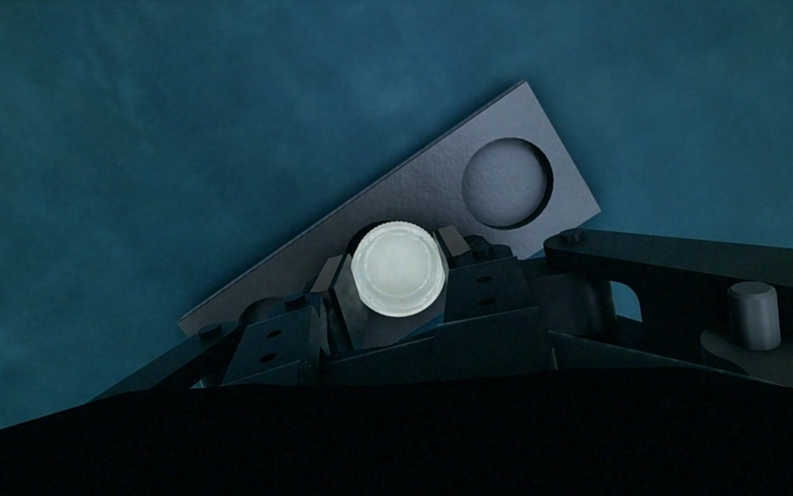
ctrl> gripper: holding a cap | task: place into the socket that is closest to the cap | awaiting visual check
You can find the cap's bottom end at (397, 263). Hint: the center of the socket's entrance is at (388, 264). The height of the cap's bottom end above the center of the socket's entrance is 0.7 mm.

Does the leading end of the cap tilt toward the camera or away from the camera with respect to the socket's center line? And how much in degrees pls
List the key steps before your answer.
If it were straight, the cap would be seen about 16° from end-on
It's seen about 16° from end-on
Its rear end leans 16 - 16 = 0°
Answer: 0°
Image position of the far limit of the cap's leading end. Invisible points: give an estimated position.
(397, 303)
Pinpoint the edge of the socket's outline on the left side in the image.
(343, 263)
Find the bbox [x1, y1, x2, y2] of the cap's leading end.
[354, 220, 440, 303]
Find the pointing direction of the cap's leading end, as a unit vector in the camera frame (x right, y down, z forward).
[-0.01, -0.24, 0.97]
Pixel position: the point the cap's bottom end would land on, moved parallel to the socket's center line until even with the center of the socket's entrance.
(397, 262)
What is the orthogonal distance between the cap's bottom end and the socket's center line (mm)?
3.4
